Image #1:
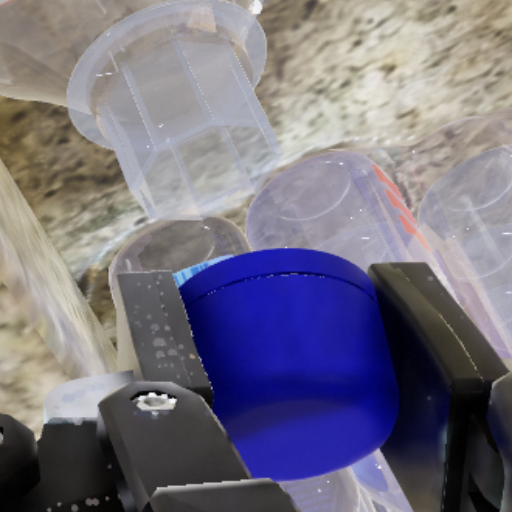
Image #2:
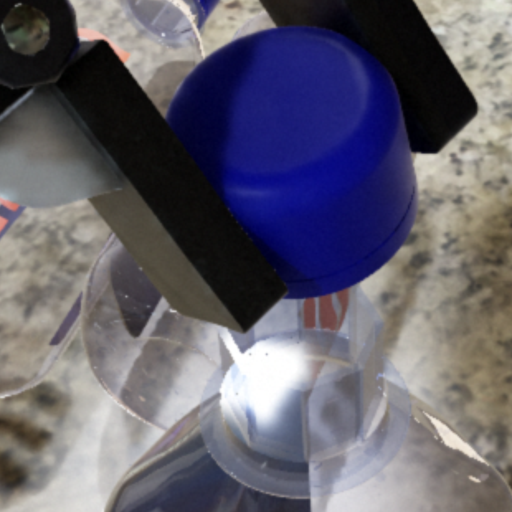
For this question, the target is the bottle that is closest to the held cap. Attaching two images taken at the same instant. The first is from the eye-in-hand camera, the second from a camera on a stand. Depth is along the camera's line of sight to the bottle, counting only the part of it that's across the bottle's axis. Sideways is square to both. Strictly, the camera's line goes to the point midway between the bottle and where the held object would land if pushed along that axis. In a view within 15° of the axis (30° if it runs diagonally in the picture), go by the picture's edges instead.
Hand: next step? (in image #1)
Swing the held cap's rear end 11 degrees right and 6 degrees farther from the camera, pivoting on its leading end. Move the held cap 2.0 mm closer to the camera. Then push it straight on.
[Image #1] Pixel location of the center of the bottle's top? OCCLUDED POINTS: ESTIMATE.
(207, 171)
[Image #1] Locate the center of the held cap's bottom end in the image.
(267, 310)
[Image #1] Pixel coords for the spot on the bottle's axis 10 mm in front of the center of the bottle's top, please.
(229, 223)
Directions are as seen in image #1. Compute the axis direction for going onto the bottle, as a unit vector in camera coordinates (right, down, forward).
[-0.24, -0.80, 0.55]
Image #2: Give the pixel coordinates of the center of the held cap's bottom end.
(308, 207)
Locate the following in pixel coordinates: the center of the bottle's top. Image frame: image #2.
(300, 326)
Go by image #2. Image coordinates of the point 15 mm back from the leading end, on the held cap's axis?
(284, 132)
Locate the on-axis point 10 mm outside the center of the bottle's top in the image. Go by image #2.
(298, 278)
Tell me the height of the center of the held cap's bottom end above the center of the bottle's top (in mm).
24.4
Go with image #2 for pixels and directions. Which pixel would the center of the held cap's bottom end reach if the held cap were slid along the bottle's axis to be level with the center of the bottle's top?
(313, 330)
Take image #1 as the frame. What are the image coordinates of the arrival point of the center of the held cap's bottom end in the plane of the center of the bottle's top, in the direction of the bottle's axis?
(210, 178)
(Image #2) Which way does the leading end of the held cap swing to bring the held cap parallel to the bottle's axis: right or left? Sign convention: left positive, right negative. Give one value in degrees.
10
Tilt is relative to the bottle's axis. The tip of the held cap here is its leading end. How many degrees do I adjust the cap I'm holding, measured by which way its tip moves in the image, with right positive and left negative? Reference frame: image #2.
-10°
